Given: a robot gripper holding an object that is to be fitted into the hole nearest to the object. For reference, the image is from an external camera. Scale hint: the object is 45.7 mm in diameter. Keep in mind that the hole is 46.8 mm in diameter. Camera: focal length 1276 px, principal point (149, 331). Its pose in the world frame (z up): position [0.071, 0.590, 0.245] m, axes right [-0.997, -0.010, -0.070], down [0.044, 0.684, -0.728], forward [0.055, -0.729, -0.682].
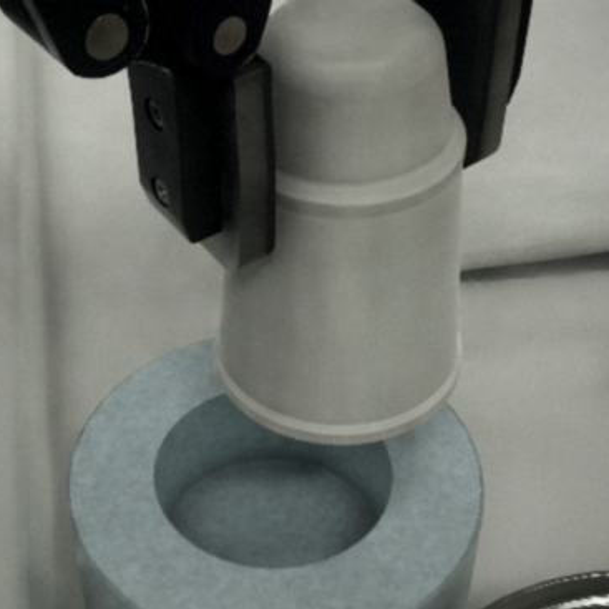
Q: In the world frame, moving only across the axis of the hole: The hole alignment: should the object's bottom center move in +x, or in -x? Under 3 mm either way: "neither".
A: +x

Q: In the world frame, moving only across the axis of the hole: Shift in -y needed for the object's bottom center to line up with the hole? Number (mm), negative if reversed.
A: -6.8

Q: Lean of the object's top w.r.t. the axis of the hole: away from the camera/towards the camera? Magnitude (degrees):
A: 0°

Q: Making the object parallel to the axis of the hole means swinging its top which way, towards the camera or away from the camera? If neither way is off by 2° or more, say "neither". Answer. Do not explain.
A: neither

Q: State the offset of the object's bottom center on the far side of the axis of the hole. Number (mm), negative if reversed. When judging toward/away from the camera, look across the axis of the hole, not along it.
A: 7.9

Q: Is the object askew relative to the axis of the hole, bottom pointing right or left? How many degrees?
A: 0°

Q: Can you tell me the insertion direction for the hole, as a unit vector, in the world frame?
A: [0.00, 0.00, -1.00]

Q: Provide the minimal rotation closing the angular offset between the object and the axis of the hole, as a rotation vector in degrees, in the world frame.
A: [0, 0, 0]
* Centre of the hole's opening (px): (272, 471)
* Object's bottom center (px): (335, 354)
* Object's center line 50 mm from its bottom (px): (344, 132)
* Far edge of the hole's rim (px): (275, 386)
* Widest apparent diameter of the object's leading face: 247 px
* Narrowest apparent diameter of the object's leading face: 171 px
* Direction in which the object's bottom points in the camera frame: [0.07, 0.72, 0.69]
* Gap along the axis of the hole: 24.7 mm
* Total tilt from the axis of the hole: 0°
